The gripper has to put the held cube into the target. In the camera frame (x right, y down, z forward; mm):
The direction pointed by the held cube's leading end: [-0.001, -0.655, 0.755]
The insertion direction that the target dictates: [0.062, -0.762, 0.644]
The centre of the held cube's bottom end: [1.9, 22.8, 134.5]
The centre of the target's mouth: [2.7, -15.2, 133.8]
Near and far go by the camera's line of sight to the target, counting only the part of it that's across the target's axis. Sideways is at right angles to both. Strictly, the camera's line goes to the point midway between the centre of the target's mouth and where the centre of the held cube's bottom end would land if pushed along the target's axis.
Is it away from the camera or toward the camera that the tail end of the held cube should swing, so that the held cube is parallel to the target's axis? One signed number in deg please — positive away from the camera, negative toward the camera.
8.9
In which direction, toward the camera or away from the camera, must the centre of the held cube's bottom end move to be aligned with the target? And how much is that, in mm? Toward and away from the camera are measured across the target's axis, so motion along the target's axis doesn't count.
Toward, 25 mm
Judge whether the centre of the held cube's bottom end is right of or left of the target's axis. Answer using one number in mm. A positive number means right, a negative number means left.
2
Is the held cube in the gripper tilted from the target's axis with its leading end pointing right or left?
Left
